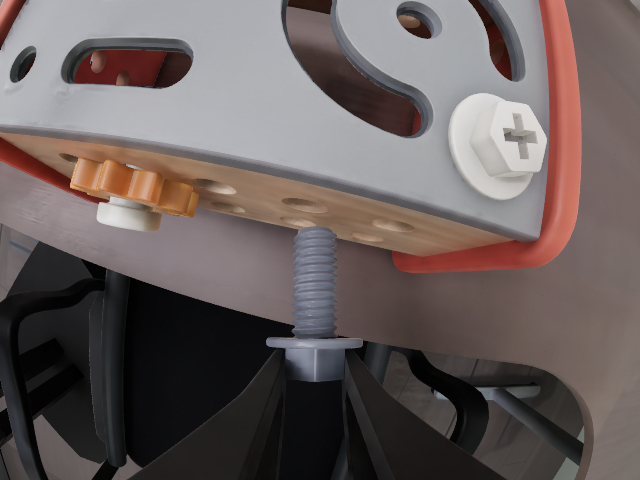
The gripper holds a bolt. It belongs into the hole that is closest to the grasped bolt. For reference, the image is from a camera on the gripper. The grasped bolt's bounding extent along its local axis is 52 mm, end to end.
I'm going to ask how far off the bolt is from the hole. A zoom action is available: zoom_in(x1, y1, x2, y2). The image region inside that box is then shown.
zoom_in(180, 120, 400, 340)
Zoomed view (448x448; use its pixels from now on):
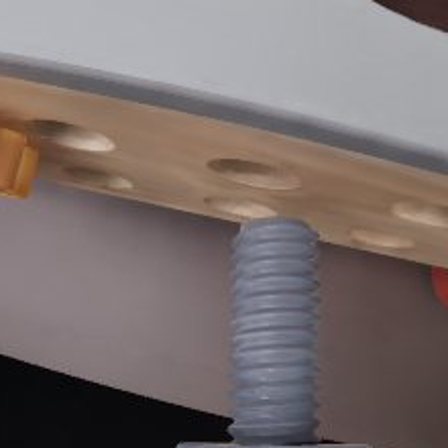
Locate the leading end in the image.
(278, 228)
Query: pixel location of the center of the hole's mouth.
(253, 174)
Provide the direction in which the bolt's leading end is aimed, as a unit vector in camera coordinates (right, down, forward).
[0.01, -0.95, 0.30]
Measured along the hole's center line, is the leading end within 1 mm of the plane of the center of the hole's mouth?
No
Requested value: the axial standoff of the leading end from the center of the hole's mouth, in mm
8.5
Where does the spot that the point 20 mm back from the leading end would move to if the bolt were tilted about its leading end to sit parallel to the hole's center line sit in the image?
(257, 337)
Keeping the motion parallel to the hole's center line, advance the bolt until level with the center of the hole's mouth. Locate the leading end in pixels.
(287, 183)
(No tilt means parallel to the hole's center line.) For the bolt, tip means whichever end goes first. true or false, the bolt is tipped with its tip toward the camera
false
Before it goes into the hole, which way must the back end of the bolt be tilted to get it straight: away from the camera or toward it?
The back end must be tilted 10° away from the camera.
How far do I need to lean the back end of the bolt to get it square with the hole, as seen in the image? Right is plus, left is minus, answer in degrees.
-10°
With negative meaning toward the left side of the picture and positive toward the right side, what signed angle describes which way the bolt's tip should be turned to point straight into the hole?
+10°
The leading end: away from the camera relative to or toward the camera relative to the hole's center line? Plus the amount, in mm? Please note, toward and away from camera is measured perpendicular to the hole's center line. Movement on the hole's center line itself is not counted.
1.2 mm away
